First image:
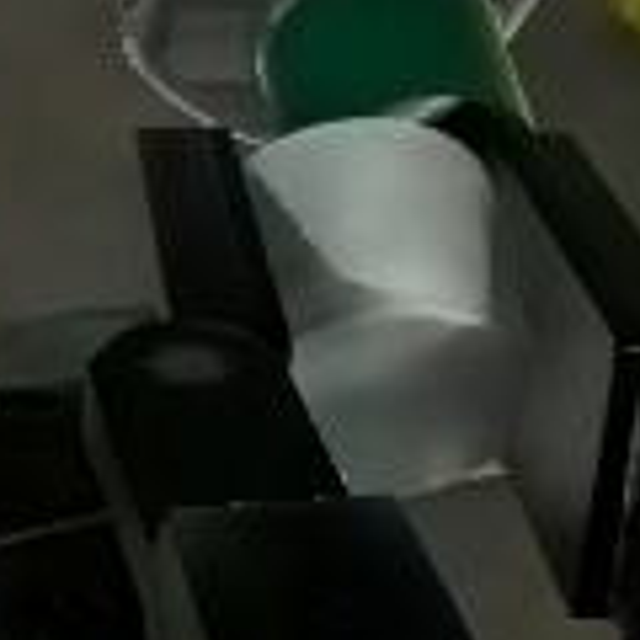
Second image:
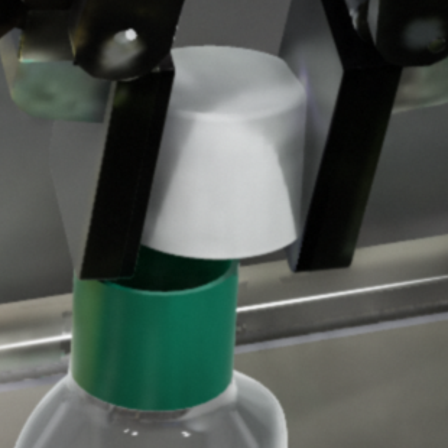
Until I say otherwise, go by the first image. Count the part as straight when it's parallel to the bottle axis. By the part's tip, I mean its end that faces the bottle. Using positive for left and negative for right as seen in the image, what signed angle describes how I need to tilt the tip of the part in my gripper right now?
2°
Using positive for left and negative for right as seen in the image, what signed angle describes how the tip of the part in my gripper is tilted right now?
-2°
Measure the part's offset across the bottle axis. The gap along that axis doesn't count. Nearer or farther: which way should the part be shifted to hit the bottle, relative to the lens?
Farther
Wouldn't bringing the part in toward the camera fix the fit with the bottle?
No
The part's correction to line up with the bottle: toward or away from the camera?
Away
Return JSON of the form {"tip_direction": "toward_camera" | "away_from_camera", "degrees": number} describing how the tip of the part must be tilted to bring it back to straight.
{"tip_direction": "away_from_camera", "degrees": 4}
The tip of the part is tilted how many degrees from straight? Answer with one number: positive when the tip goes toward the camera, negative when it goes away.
+4°
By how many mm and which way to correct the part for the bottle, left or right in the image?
6 mm right
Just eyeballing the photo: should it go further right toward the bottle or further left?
It should go further right.
